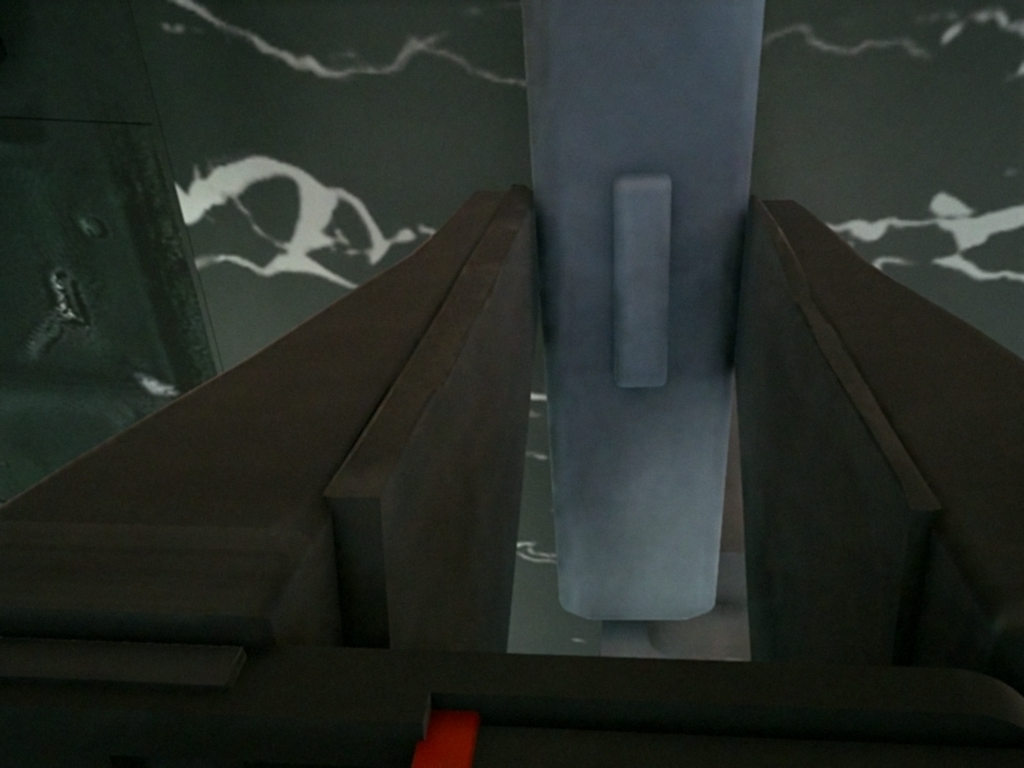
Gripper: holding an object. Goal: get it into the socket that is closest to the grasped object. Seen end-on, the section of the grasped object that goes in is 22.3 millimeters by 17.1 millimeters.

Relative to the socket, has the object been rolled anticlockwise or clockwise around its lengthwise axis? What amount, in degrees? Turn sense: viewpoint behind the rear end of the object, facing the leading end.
anticlockwise, 3°

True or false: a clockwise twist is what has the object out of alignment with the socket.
False

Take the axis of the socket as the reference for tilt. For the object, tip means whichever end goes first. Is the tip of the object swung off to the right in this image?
Yes.

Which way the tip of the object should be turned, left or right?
It should be turned to the left.

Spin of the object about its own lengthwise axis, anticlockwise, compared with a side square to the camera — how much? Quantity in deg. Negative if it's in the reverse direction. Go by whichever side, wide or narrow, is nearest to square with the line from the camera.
3

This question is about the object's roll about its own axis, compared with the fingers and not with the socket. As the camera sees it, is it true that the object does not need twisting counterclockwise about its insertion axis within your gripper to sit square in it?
Yes

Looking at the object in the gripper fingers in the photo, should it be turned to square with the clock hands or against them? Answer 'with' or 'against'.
with

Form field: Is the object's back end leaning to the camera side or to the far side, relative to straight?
The back end leans 10° to the far side.

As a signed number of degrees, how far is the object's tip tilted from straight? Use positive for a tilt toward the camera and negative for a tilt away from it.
+10°

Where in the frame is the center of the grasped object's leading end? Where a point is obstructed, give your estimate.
(635, 586)

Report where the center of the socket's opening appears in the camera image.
(727, 602)

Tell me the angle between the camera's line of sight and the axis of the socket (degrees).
36°

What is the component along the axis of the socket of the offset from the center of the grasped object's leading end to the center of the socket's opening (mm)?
3.0 mm

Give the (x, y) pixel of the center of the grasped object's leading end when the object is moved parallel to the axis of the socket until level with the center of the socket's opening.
(634, 598)

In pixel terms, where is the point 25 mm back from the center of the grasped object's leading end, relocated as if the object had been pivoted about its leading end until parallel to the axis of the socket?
(638, 473)
